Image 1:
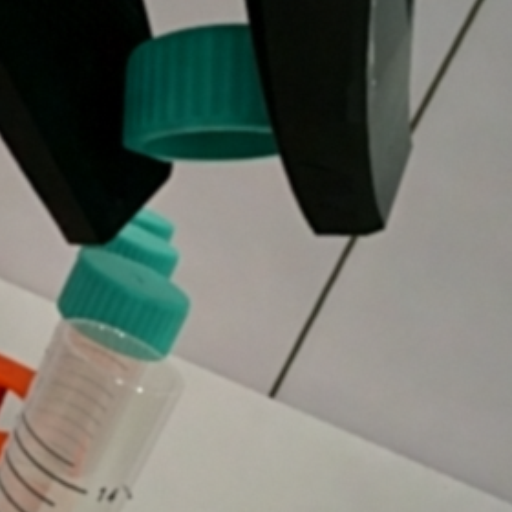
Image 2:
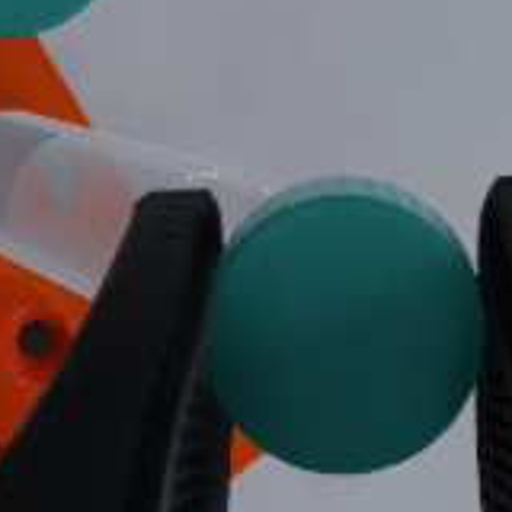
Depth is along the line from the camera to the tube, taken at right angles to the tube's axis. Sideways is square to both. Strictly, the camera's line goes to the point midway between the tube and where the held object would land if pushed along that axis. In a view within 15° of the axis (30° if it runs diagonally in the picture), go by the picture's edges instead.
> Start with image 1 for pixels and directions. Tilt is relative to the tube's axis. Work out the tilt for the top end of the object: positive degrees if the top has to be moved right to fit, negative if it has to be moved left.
+23°

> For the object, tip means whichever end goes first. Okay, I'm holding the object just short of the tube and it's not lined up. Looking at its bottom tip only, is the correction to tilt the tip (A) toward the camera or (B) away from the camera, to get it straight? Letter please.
B
